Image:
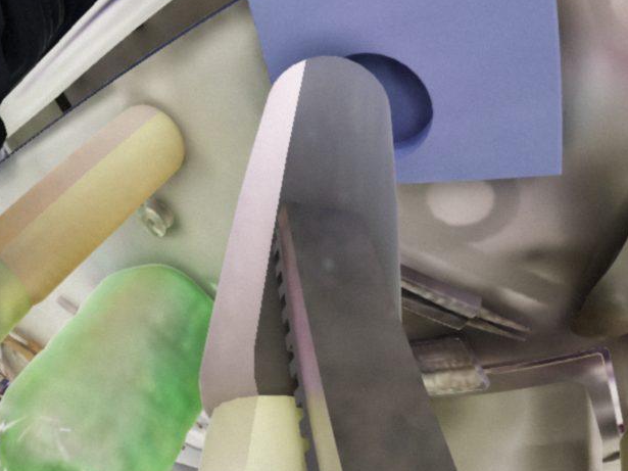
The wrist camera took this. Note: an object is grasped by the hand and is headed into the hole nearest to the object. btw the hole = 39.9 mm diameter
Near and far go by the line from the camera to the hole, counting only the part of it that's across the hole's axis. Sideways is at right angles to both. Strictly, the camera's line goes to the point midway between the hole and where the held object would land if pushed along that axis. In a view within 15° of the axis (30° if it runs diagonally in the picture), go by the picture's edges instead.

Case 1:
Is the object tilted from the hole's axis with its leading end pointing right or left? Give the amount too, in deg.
left, 13°
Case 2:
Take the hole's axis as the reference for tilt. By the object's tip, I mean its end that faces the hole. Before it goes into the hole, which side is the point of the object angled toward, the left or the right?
It's angled toward the left.
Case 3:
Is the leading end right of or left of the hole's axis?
left
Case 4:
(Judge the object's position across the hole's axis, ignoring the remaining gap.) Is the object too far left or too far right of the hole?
left
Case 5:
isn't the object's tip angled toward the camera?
no
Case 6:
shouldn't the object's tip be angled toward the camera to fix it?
yes
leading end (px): (328, 108)
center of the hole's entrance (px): (371, 110)
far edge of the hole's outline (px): (345, 153)
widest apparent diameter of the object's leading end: 115 px
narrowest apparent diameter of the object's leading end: 101 px
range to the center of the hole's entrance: 15.2 cm
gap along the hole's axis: 8 mm
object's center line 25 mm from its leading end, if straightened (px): (300, 150)
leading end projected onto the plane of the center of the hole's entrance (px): (336, 97)
